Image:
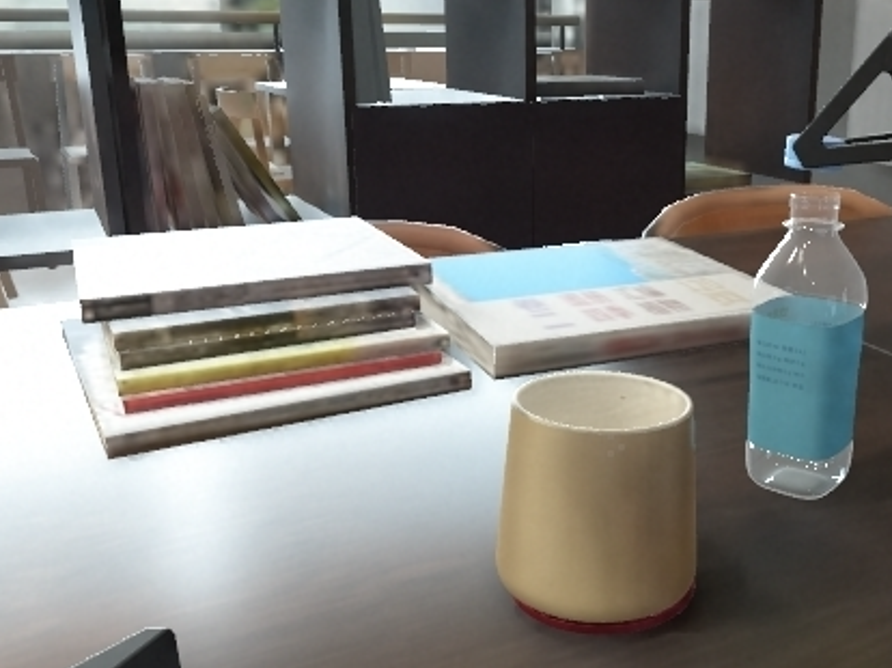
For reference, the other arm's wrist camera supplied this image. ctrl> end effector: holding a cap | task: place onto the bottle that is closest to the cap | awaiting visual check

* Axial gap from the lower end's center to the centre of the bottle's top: 13.8 mm
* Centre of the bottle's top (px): (815,194)
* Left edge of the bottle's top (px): (789,193)
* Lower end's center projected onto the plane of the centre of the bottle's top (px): (811,192)

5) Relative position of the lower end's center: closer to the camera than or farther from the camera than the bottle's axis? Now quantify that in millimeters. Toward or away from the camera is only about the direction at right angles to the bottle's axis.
Hard to tell from this view: somewhere between 17.0 mm closer and 14.0 mm farther. I'd look again from closer, or from another side.
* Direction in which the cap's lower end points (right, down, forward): [-0.07, 0.96, 0.28]
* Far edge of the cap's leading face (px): (813,163)
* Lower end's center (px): (813,167)
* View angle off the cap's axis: 82°

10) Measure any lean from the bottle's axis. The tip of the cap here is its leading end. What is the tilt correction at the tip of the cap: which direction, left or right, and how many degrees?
Right, 4°
